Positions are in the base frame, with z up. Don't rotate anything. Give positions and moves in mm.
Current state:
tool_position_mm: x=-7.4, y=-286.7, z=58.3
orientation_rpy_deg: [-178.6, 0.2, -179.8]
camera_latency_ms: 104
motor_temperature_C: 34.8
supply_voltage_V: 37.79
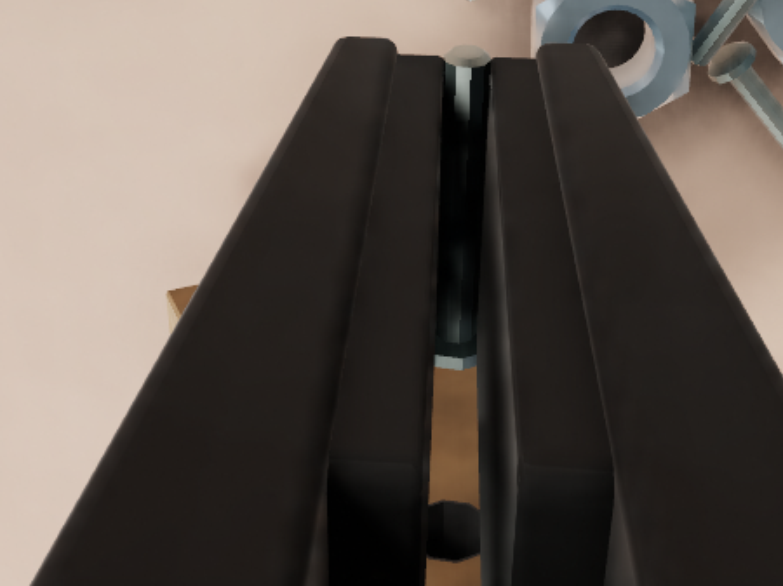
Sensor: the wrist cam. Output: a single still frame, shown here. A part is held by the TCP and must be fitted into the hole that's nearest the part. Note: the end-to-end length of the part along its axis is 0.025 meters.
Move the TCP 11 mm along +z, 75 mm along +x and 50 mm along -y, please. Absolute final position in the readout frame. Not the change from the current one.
x=67.6, y=-336.7, z=69.3

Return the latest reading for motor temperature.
34.8 C
